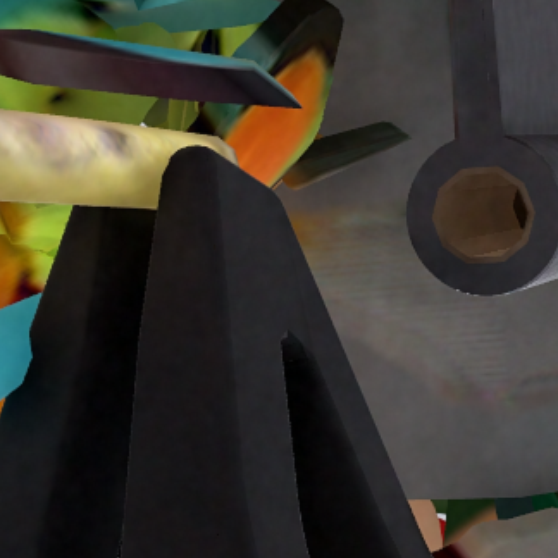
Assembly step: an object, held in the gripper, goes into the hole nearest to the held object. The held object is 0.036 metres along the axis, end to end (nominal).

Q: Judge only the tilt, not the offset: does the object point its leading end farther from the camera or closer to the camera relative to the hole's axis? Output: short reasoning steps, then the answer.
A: Leading end at (221, 175)
20 mm back along its center line: (60, 161)
If it were straight, that would be at (90, 183)
The difference has a component of 29.8 px farther from the camera
At about 11.68 px/mm, that's 29.8 / 11.68 = 2.6 mm
Its back end leans asin(2.6 / 20) = 7° that way, so its leading end points closer to the camera
Answer: Closer
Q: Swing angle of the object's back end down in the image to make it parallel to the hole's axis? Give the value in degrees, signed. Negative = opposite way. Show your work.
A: Leading end at (221, 175)
20 mm back along its center line: (60, 161)
If it were straight, that would be at (90, 183)
The difference has a component of 24.9 px up in the image
At about 13.93 px/mm, that's 24.9 / 13.93 = 1.8 mm
Its back end leans asin(1.8 / 20) = 5° that way, so its leading end points down in the image
Answer: +5
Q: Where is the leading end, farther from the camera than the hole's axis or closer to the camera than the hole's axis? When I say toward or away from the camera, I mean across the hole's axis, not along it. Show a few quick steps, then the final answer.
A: Leading end at (221, 175), hole at (482, 215)
Gap along the axis ≈ 12.7 mm
Pushed straight in, it lands at (287, 171)
Its miss has a component of 190.2 px farther from the camera
Scale that way ≈ 10.72 px/mm
Offset = 190.2 / 10.72 = 17.7 mm
Answer: Farther
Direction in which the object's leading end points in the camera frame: [0.60, 0.03, 0.80]
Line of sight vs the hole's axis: 18°
